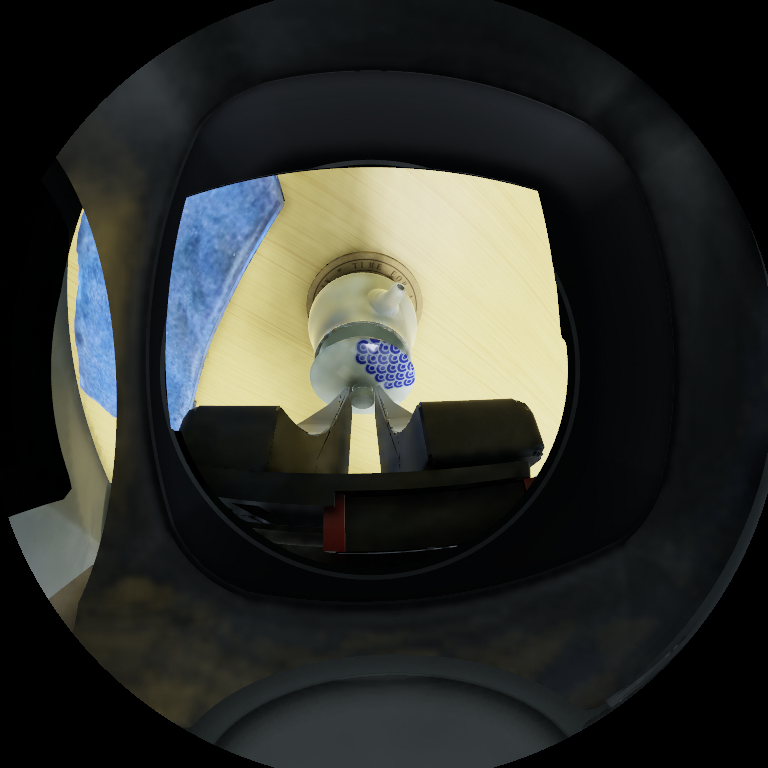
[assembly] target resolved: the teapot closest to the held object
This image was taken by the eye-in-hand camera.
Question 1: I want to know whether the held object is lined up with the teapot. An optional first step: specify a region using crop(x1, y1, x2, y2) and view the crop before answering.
crop(250, 260, 440, 450)
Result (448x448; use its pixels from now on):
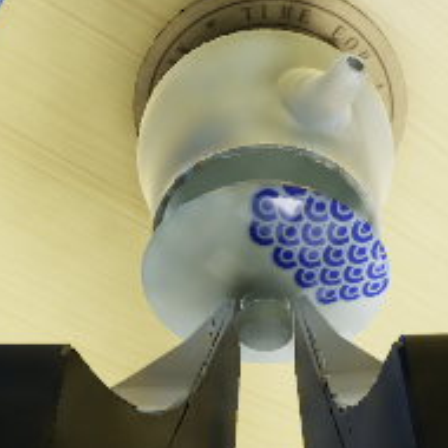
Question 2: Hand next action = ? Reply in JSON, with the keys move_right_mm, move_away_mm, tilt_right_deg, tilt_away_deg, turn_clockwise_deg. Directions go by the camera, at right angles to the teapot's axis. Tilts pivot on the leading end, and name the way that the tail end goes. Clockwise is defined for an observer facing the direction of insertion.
{"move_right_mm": 0.1, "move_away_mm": 0.0, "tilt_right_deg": 1, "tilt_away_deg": -5, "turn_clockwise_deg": 0}
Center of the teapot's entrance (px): (265, 247)
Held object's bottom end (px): (265, 255)
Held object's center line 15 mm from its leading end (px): (265, 296)
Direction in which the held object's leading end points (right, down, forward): [-0.05, -0.72, 0.69]
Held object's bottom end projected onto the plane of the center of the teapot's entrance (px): (265, 247)
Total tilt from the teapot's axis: 5 degrees
